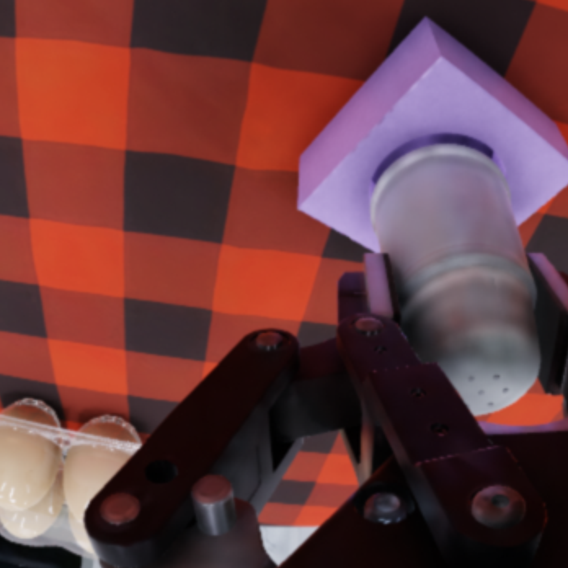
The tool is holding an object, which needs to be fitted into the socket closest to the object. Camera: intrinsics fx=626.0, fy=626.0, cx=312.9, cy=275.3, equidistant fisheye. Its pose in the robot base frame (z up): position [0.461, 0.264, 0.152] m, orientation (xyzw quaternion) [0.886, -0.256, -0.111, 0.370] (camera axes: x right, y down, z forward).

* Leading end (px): [440, 204]
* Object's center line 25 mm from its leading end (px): [452, 255]
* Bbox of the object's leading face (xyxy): [370, 142, 508, 259]
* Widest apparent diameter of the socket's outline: 140 px
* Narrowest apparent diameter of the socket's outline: 109 px
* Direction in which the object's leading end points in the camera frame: [0.03, -0.64, 0.76]
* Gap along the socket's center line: 6 mm
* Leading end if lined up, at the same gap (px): [441, 203]
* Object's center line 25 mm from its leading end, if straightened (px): [452, 262]
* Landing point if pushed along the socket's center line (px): [437, 193]
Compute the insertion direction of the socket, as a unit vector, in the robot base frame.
[0.00, 0.00, -1.00]
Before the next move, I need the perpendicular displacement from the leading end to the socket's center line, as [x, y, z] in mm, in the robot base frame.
[0.5, 0.2, 0.0]
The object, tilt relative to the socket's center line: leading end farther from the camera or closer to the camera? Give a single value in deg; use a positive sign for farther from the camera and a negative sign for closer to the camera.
5
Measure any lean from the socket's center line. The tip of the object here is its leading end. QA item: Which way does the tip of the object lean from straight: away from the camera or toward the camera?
The tip leans 5° away from the camera.
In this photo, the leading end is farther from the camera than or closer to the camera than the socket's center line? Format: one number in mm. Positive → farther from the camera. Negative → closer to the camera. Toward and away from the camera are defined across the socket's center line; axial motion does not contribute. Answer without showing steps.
0
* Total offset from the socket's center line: 1 mm
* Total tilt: 5 degrees
